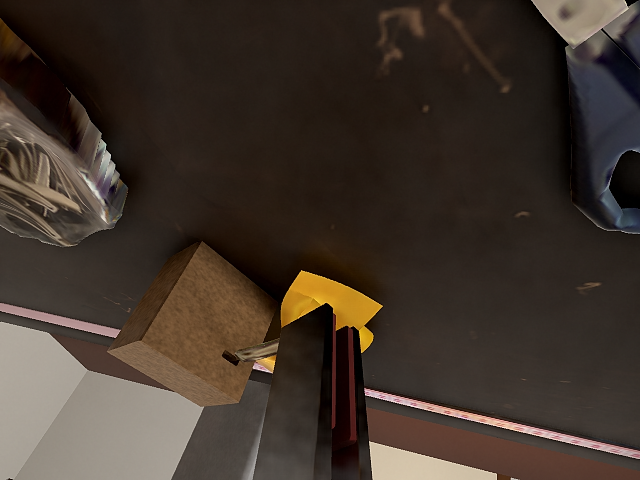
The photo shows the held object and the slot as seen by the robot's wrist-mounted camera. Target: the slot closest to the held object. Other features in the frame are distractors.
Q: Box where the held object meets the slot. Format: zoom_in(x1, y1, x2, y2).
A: zoom_in(210, 310, 310, 410)
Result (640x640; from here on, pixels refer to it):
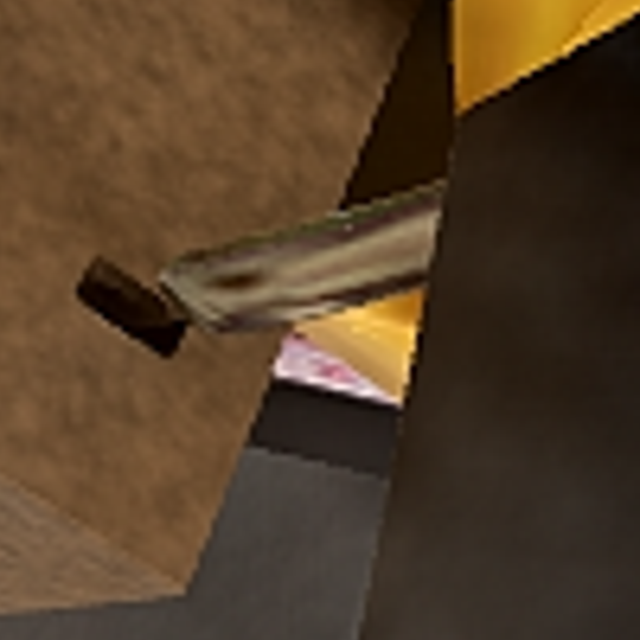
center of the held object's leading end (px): (179, 302)
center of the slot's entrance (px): (132, 308)
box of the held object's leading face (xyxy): [148, 268, 209, 336]
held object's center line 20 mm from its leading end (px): (369, 257)
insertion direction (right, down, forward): [-0.71, 0.30, 0.63]
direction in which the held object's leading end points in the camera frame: [-0.72, 0.31, 0.61]
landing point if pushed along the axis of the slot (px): (154, 308)
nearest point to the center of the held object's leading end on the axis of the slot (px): (158, 302)
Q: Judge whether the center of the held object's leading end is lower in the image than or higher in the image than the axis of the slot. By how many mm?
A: lower, 0.3 mm
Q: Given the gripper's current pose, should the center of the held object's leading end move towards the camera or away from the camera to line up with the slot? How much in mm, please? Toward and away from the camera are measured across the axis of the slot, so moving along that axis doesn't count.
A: towards, 1.7 mm
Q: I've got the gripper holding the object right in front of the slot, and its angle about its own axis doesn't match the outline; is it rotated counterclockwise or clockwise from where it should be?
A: It's rotated 12° clockwise from where it should be.
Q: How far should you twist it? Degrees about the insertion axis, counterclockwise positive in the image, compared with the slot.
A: +12
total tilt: 1°
